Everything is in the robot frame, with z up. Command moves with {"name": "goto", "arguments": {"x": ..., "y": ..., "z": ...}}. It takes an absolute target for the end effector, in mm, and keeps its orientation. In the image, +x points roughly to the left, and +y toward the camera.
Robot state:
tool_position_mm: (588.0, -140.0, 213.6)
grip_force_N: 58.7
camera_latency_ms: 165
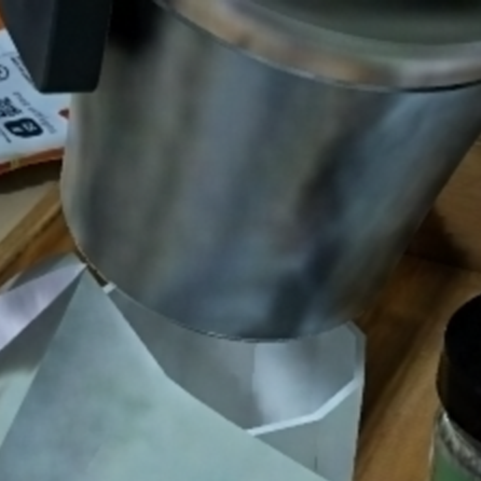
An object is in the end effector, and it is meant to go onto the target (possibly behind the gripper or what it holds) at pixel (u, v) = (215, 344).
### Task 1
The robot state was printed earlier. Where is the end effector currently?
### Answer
(588.0, -140.0, 213.6)

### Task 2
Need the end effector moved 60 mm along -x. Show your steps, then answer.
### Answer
Now at (588.0, -140.0, 213.6)
Move by (-60.0, 0.0, 0.0)
x: 588.0 - 60.0 = 528.0
y: -140.0 + 0.0 = -140.0
z: 213.6 + 0.0 = 213.6
So: {"name": "goto", "arguments": {"x": 528.0, "y": -140.0, "z": 213.6}}

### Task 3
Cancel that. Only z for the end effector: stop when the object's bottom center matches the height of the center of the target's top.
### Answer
{"name": "goto", "arguments": {"x": 588.0, "y": -140.0, "z": 202.0}}

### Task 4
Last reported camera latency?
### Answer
165 ms
